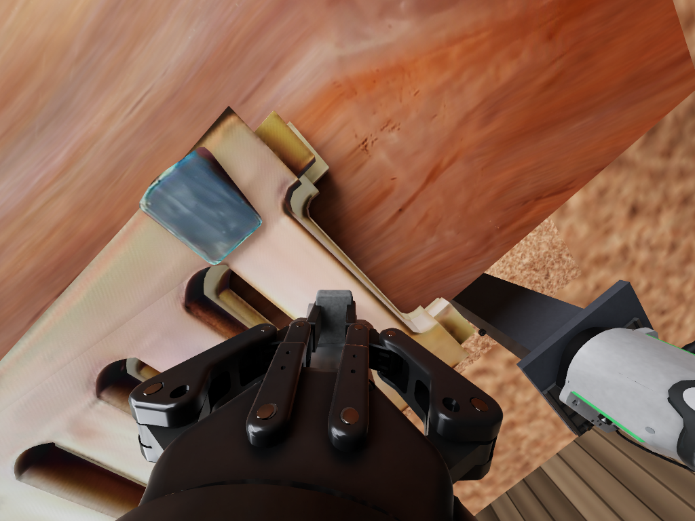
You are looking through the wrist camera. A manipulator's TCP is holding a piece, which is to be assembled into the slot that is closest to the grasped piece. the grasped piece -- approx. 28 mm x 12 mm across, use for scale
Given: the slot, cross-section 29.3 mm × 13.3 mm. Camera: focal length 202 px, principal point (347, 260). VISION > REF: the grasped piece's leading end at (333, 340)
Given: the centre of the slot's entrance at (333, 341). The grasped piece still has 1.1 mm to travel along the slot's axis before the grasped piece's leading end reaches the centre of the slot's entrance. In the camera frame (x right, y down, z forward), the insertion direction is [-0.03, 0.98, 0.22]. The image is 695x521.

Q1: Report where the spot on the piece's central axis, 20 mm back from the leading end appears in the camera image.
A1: (333, 317)
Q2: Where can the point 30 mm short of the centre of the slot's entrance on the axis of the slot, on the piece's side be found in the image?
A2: (334, 307)
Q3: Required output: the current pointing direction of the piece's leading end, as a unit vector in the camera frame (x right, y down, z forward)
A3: [-0.03, 0.97, 0.23]
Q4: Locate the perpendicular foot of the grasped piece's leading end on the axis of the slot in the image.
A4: (333, 340)
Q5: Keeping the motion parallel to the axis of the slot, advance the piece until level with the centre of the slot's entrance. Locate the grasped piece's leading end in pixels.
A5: (333, 341)
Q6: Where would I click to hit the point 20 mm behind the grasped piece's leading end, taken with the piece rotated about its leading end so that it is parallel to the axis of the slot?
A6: (333, 317)
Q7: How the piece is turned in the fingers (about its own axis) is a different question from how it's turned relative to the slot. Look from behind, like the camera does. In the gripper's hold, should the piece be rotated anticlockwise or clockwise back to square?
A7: It should be rotated clockwise by 6 degrees.
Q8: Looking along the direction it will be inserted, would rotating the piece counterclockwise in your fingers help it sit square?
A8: No
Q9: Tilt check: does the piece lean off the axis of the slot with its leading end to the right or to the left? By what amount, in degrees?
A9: 0°
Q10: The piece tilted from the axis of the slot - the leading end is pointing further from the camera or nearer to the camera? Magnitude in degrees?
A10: 1° further
